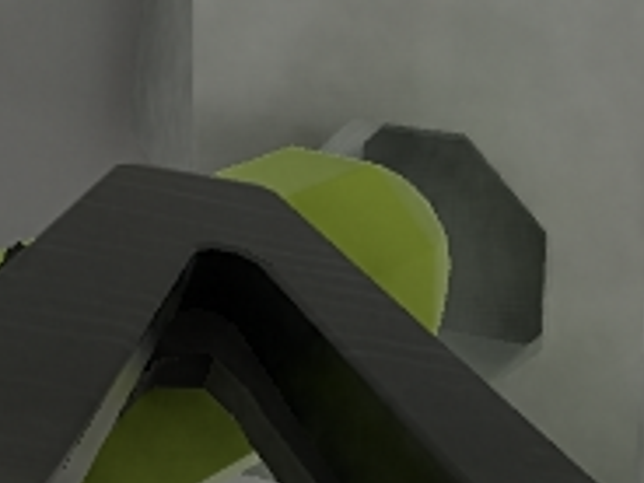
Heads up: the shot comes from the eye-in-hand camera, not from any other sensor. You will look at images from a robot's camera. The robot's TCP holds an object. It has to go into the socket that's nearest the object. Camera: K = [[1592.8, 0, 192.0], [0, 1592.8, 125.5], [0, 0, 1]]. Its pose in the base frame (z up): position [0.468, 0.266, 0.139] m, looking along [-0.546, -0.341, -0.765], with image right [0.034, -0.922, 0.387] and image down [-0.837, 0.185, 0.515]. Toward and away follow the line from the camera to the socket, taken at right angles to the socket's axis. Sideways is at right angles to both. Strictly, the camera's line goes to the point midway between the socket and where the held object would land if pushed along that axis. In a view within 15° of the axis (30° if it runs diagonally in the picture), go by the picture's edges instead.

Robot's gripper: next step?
Tilt the object's back end 5° down in the image and 7° toward the camera, pivoting on its leading end. Move the object 2.3 mm down in the image. Then guide it straight in.
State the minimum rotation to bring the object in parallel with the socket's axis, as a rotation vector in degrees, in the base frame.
[8, 0, -3]
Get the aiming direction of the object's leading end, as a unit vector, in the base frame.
[-0.21, -0.89, -0.42]
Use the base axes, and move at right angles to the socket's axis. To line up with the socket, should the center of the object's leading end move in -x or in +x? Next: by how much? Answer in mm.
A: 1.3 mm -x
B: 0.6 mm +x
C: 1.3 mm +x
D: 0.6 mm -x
A
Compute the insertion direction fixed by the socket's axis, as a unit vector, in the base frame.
[-0.25, -0.80, -0.54]
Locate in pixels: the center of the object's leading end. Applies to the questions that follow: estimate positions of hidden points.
(380, 247)
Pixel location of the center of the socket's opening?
(403, 267)
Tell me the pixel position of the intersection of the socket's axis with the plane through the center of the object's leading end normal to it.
(397, 271)
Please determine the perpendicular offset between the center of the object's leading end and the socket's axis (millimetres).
2.3 mm
